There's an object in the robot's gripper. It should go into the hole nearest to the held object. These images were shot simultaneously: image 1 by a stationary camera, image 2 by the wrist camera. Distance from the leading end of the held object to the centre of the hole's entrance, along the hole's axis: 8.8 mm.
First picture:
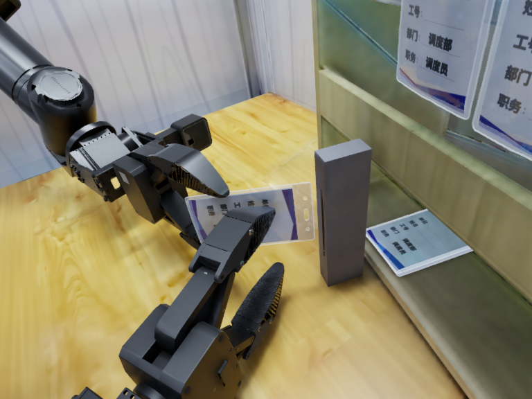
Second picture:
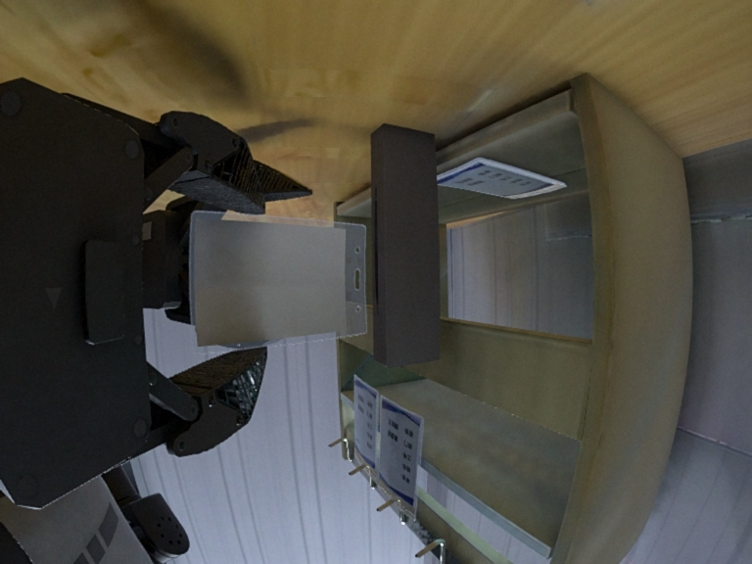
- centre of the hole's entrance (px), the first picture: (323, 226)
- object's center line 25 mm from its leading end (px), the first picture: (287, 216)
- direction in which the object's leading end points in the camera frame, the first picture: [0.99, -0.12, -0.07]
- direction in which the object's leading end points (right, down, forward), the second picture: [0.75, -0.02, 0.66]
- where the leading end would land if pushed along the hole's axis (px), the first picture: (321, 210)

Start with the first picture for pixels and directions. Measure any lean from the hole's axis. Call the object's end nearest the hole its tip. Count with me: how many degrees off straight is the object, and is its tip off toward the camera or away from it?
11 degrees, toward the camera.

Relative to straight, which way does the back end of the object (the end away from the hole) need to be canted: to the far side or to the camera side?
Camera side
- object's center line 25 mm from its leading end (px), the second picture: (336, 280)

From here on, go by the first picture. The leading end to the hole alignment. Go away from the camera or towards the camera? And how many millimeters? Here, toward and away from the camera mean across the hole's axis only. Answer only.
12.7 mm away

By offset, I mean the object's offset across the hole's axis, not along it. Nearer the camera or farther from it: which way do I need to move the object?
Farther from it.

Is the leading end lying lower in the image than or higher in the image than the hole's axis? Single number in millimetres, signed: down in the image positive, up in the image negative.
-15.3

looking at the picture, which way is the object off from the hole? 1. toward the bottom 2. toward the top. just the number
2
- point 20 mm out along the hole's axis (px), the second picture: (349, 250)
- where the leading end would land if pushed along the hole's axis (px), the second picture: (377, 279)
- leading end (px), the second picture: (366, 279)

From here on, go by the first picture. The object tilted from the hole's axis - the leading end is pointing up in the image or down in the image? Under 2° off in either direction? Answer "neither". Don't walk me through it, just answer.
down
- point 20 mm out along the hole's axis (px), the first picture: (304, 232)
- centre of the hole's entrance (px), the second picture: (376, 250)
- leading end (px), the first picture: (313, 213)

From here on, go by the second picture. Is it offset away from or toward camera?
Toward
